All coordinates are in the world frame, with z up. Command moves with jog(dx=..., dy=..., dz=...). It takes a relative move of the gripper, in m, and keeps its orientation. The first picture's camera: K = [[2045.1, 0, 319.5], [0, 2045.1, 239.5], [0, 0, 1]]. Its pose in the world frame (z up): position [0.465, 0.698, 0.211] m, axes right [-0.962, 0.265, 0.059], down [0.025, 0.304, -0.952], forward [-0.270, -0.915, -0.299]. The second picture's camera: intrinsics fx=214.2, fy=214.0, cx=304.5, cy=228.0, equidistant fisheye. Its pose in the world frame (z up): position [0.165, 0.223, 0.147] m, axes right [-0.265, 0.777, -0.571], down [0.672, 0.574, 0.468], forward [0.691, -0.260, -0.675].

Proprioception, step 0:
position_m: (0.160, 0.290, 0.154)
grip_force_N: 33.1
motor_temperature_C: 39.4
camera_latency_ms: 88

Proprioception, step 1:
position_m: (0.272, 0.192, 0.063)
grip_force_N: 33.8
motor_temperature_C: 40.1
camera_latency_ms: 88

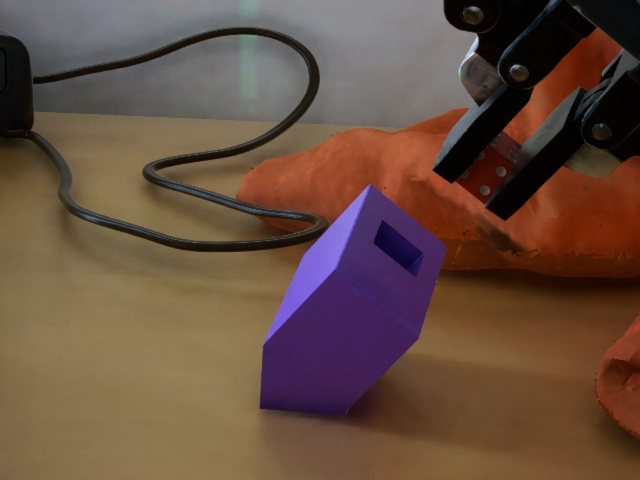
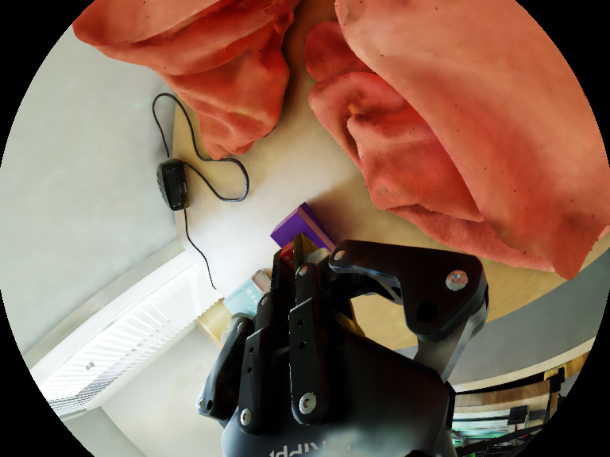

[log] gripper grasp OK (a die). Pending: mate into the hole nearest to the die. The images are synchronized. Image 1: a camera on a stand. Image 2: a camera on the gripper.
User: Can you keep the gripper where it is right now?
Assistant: jog(dx=0.000, dy=0.000, dz=0.000)
